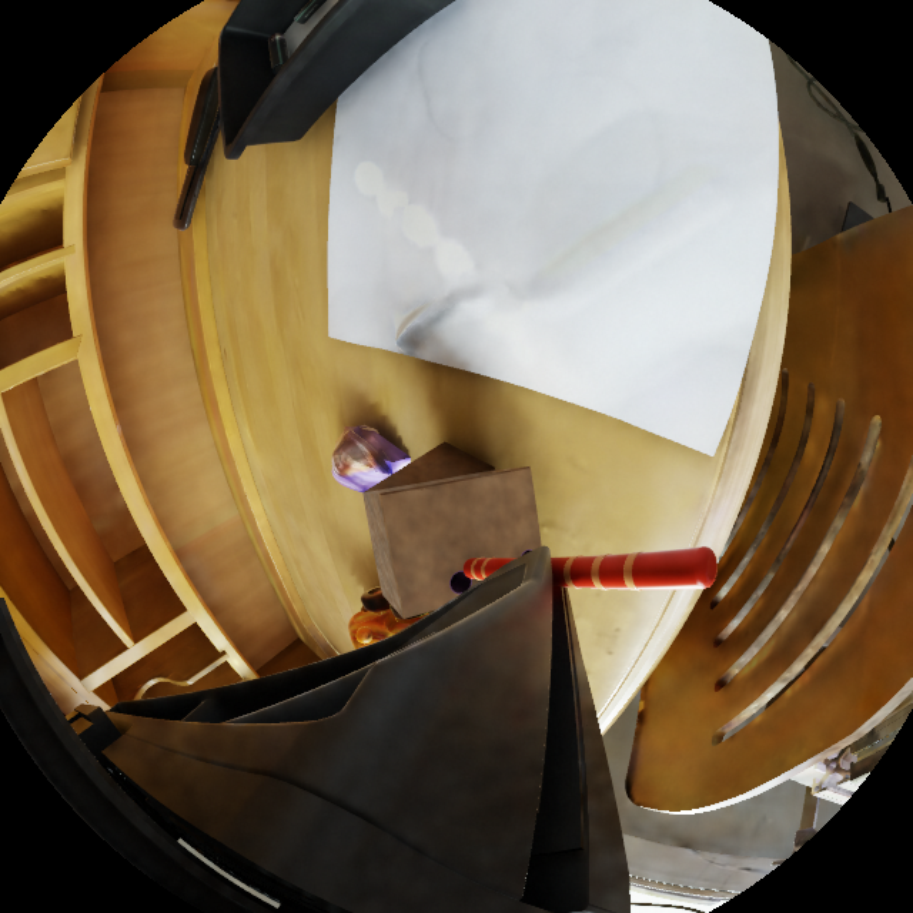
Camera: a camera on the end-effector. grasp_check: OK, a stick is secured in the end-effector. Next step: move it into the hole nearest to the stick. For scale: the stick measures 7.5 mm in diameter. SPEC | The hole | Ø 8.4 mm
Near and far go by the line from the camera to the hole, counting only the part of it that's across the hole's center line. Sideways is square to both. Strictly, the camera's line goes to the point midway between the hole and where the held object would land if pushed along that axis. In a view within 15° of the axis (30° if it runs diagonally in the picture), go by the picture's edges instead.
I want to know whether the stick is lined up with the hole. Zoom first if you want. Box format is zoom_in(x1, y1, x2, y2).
zoom_in(380, 480, 530, 630)
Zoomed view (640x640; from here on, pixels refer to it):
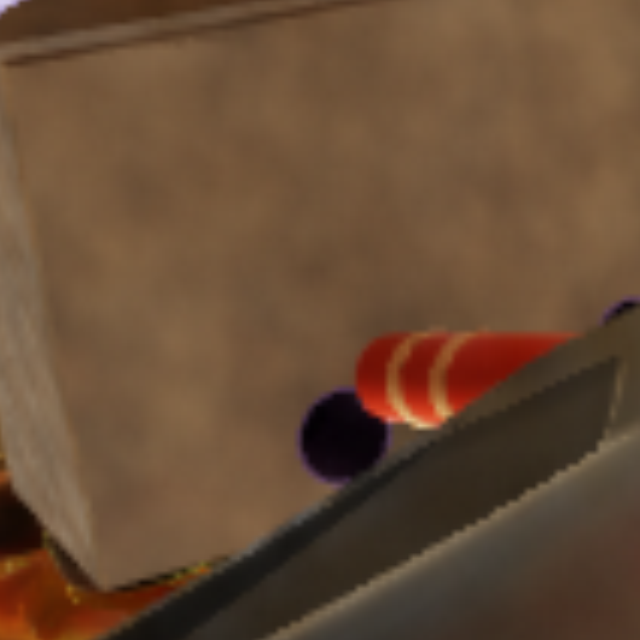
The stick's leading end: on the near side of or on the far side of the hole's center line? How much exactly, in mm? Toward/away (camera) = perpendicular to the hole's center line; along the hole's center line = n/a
Near side, 4.3 mm
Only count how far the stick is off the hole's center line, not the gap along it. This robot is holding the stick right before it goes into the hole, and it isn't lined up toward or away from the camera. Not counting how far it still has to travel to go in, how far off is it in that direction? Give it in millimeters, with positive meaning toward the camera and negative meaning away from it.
+4.3 mm
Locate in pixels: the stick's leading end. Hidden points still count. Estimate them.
x=387, y=376
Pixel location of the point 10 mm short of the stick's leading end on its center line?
x=448, y=380
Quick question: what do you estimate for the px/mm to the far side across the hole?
9.9
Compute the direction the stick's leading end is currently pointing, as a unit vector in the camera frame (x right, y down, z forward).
[-0.43, 0.24, 0.87]
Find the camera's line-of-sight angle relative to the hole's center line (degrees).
29.0°
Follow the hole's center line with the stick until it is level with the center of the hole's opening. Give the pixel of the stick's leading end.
x=336, y=355
